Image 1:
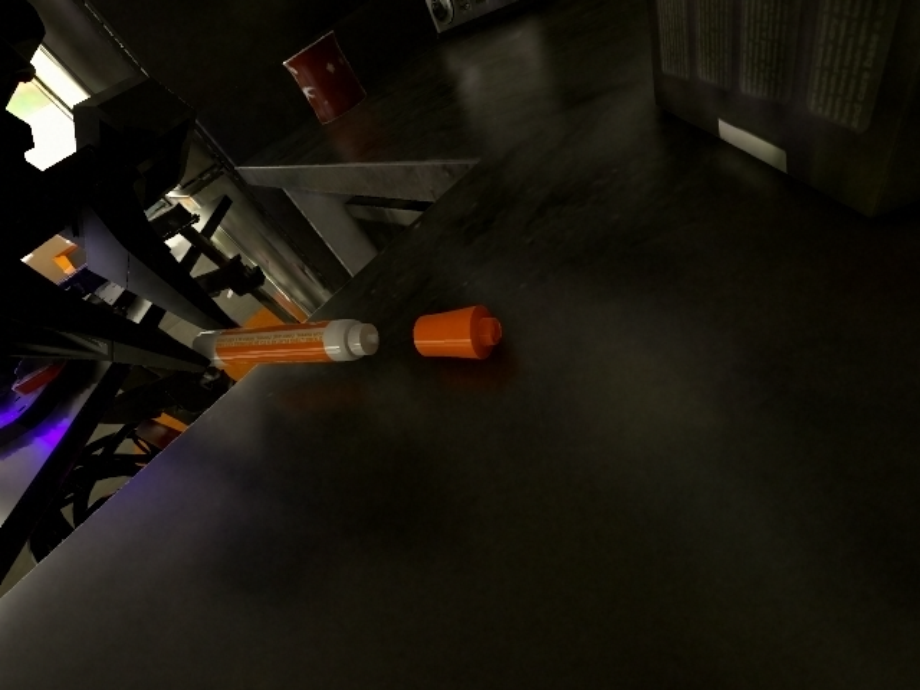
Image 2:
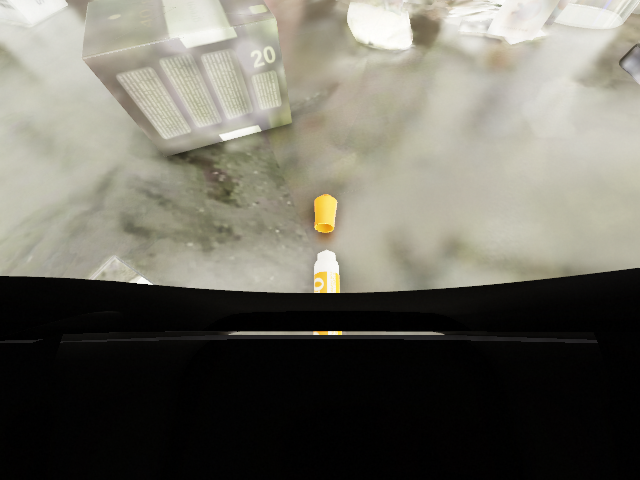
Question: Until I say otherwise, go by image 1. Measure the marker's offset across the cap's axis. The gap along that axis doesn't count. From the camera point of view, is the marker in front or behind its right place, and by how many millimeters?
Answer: In front, 4 mm
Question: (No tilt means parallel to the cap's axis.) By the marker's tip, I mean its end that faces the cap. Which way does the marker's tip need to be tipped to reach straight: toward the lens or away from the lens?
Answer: Toward the lens, by 6°.
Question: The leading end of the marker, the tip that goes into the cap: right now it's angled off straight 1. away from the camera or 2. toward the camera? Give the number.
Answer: 1
